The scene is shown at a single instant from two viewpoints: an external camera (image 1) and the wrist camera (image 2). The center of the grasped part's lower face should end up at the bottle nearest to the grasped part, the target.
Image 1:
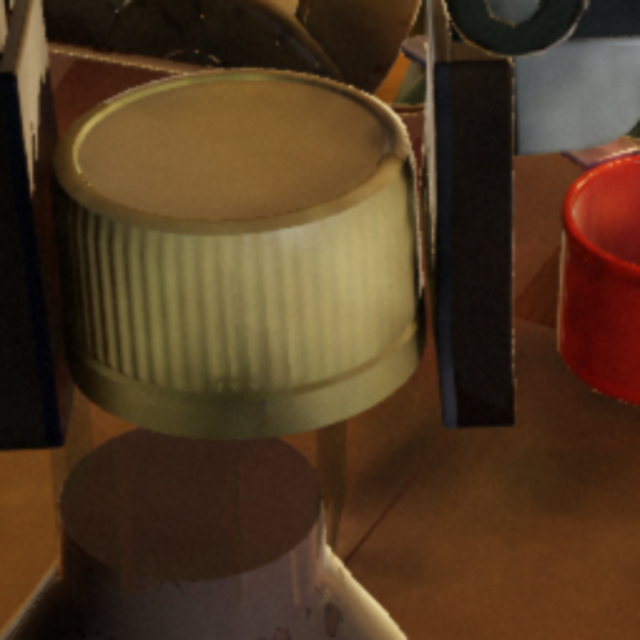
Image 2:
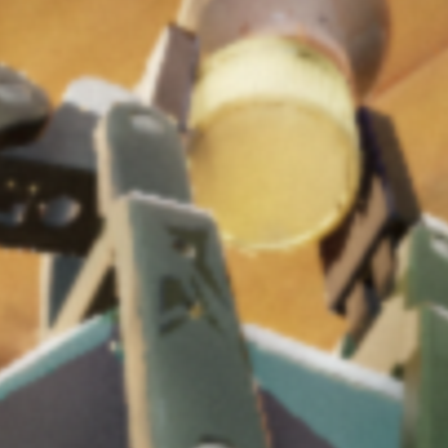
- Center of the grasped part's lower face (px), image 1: (247, 340)
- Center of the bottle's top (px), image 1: (197, 374)
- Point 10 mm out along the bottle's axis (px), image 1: (195, 283)
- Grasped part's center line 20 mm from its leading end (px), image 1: (233, 147)
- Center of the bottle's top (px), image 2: (291, 114)
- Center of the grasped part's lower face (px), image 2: (266, 118)
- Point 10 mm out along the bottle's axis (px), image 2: (293, 136)
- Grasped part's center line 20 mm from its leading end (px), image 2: (268, 173)
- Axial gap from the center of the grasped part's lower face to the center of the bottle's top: 2.4 mm
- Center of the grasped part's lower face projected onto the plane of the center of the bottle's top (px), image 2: (266, 113)
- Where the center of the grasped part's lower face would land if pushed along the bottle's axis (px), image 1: (247, 362)

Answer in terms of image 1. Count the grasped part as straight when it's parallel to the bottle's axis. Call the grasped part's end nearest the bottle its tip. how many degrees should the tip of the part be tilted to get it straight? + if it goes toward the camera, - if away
-4°

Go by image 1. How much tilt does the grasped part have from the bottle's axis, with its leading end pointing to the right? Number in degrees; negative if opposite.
+3

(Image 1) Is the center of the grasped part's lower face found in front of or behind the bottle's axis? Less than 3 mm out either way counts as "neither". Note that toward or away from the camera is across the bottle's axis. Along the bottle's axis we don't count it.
neither

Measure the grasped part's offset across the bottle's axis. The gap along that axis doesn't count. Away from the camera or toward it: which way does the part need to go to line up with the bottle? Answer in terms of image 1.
toward

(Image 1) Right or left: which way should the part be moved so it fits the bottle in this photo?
left

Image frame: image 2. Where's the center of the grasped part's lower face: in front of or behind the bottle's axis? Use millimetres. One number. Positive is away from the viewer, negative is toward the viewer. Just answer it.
-0.5
